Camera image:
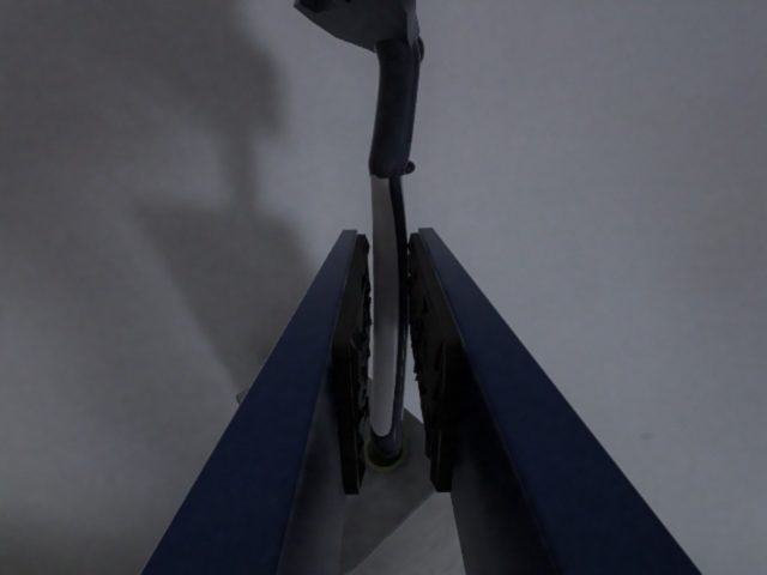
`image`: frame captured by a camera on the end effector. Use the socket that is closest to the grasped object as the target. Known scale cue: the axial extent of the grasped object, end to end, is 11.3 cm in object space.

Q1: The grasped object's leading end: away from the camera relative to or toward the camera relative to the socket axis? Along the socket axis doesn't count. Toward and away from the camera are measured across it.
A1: Toward
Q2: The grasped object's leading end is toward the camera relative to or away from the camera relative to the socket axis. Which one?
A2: Toward
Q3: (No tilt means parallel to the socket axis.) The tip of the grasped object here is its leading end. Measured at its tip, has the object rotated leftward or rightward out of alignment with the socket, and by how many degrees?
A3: Leftward, 15°
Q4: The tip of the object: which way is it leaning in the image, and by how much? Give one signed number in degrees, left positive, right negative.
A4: 15°
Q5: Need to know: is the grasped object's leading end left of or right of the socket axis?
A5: Right
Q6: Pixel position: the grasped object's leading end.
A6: (386, 447)
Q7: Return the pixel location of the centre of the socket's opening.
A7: (384, 448)
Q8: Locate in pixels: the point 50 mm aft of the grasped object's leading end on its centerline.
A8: (387, 302)
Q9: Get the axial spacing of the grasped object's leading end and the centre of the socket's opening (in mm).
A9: 4 mm
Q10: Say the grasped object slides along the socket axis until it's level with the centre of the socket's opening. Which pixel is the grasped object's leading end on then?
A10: (389, 455)
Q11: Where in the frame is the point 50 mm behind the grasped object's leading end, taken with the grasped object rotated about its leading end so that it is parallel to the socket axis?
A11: (335, 314)
